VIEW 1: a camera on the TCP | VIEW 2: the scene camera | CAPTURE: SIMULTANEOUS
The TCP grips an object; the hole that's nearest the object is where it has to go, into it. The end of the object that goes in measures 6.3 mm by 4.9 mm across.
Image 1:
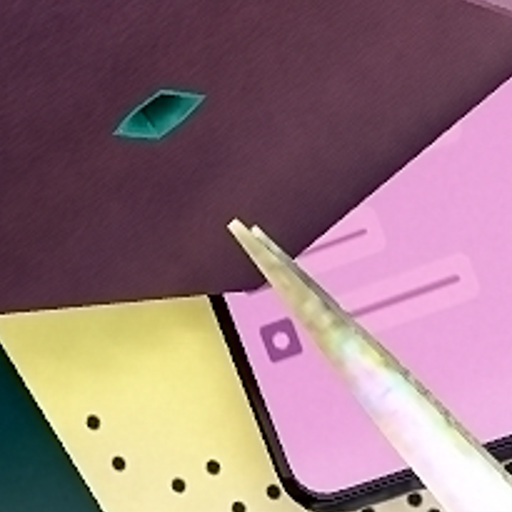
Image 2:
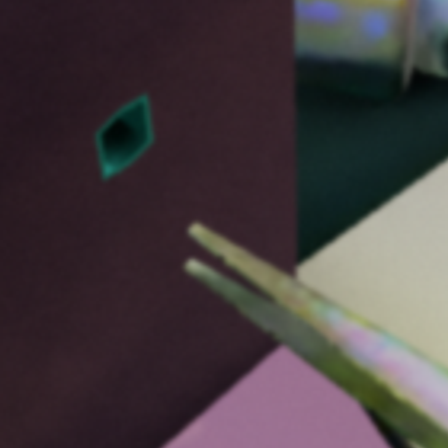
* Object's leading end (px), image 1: (242, 225)
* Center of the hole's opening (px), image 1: (159, 114)
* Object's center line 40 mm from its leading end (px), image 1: (479, 494)
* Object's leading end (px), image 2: (189, 245)
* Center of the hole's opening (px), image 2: (125, 137)
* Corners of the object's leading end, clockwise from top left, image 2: (187, 227), (196, 221), (191, 262), (182, 269)
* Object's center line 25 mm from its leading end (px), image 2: (373, 367)
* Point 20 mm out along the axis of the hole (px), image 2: (255, 237)
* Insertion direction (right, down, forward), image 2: [-0.68, -0.59, 0.43]
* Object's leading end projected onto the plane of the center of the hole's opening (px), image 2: (112, 184)
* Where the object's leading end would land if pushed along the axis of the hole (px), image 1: (174, 133)
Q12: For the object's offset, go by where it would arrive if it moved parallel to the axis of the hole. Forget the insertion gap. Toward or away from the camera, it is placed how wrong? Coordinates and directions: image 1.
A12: Too far away from the camera
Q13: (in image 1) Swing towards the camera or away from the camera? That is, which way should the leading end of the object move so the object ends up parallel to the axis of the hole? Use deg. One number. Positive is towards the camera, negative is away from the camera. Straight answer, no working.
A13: 2
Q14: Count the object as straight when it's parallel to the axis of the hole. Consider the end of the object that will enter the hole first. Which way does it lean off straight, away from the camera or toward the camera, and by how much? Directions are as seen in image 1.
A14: Away from the camera, 2°
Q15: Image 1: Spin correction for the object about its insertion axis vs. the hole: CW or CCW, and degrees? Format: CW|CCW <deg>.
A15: CCW 12
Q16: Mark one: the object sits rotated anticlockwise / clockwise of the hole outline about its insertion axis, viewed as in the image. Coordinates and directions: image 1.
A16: clockwise
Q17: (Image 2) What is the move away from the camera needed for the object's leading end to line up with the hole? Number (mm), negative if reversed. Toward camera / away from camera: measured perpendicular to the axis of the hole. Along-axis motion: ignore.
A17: -3.9
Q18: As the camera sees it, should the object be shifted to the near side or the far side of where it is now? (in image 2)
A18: the near side
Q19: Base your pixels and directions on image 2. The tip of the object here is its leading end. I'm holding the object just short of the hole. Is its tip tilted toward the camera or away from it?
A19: Toward the camera.
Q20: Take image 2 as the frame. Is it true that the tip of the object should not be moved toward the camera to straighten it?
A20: Yes
